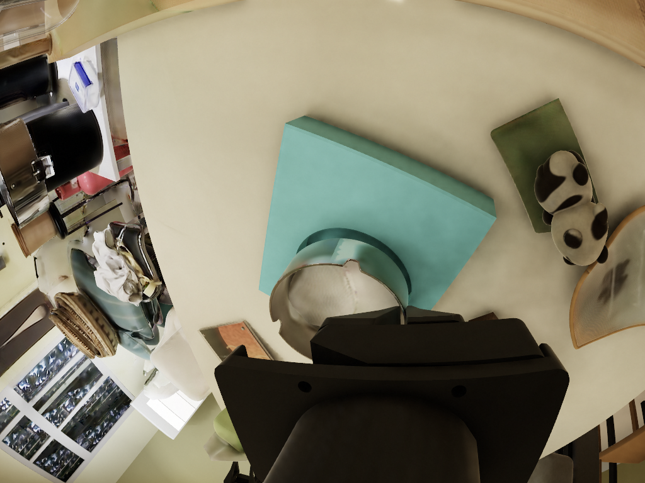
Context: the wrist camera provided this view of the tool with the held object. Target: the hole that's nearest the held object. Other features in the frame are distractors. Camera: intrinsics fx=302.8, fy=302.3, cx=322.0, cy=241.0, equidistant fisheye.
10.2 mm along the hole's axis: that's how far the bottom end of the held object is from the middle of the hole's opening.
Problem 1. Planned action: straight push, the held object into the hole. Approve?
No. Tilt the held object's rear end 7.0 degrees left and 9.7 degrees farther from the camera, pivoting on its leading end. Then slide it straight in.
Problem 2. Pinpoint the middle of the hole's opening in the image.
(350, 282)
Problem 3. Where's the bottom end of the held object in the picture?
(345, 292)
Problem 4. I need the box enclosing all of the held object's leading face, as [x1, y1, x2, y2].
[287, 237, 407, 336]
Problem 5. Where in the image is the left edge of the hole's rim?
(296, 252)
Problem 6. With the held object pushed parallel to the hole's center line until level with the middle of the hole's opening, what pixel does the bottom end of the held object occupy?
(350, 283)
